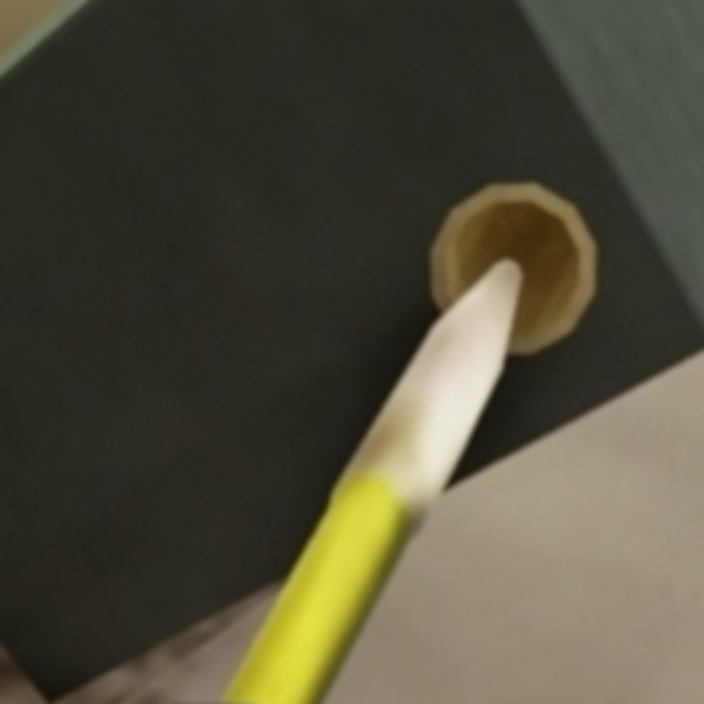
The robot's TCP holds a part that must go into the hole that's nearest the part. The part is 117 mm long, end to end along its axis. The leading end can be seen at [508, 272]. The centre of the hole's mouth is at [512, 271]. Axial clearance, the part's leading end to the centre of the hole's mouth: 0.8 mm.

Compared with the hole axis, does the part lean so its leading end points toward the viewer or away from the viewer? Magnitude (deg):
15 degrees toward
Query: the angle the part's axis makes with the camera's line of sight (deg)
42
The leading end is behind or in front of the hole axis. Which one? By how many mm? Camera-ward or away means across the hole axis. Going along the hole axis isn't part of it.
0.2 mm in front
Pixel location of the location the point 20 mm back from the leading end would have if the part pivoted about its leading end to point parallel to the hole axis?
[431, 412]
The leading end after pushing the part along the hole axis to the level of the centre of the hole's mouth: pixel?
[511, 267]
